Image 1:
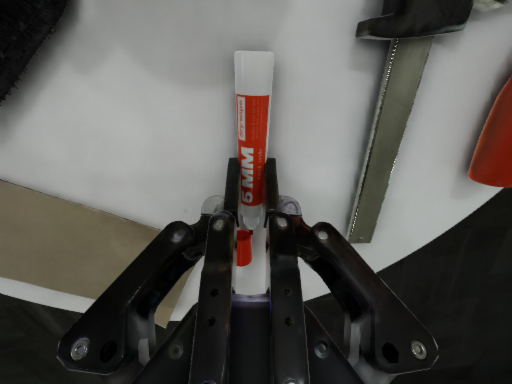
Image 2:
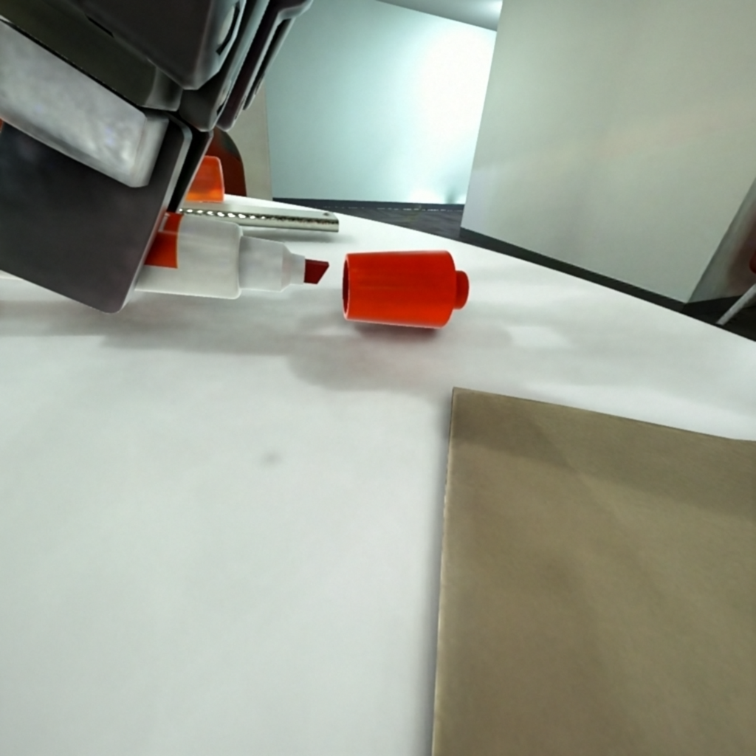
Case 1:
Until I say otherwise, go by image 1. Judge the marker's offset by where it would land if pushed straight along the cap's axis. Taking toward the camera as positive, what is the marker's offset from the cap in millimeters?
2 mm

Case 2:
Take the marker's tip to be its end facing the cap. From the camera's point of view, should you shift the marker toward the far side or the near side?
The far side

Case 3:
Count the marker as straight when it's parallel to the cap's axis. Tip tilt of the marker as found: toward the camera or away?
As found, the tip is tilted 5° away from the camera.

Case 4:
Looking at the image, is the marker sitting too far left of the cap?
No

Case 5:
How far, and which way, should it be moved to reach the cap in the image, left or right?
7 mm left

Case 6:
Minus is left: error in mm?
7 mm
